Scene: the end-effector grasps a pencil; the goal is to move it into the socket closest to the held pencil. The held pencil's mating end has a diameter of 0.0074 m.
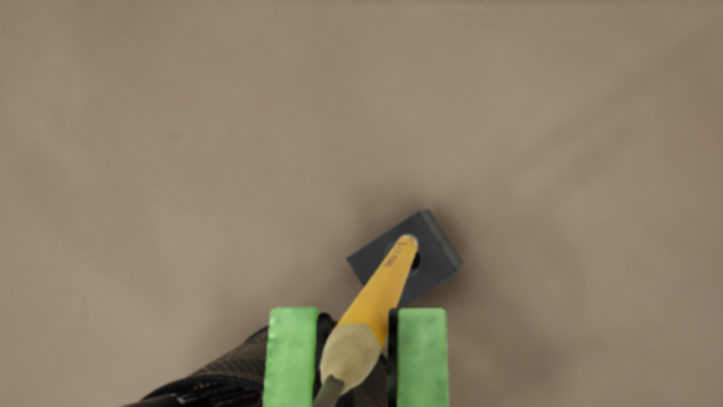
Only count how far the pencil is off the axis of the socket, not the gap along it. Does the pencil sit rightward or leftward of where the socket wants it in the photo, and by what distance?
Rightward, 2.6 mm
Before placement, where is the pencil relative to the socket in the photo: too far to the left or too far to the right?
It's too far to the right.
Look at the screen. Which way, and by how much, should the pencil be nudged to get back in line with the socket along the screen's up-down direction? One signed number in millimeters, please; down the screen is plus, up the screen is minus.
+6.0 mm
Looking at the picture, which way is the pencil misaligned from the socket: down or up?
Up
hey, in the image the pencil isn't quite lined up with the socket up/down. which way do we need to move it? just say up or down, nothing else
down
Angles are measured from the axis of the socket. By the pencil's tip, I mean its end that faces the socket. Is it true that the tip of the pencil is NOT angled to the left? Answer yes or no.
no
